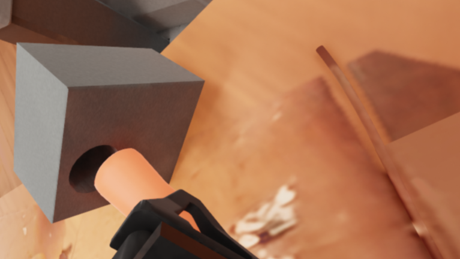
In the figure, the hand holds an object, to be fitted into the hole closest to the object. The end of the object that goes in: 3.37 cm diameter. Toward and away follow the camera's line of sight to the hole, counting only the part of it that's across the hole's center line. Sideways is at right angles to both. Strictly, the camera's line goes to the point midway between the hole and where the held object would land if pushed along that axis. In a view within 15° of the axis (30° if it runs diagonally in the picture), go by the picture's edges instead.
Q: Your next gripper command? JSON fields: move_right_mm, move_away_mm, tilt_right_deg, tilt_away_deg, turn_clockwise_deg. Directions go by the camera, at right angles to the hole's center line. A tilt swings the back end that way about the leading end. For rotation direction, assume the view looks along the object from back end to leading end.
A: {"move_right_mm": -8.9, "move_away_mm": -5.3, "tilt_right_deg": 0, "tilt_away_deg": -12, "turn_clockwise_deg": 0}
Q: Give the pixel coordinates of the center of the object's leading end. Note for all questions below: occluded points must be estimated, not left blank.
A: [114, 167]
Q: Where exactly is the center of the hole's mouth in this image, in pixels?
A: [95, 169]
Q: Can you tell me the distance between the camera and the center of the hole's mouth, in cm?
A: 20.2 cm
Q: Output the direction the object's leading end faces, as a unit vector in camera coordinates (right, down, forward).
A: [-0.69, -0.63, 0.34]
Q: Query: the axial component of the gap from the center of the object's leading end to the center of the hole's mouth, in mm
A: 4.1 mm
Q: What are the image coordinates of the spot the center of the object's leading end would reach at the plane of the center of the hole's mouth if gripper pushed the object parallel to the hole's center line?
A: [110, 163]
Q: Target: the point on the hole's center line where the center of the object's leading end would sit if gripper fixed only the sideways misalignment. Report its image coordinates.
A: [99, 173]
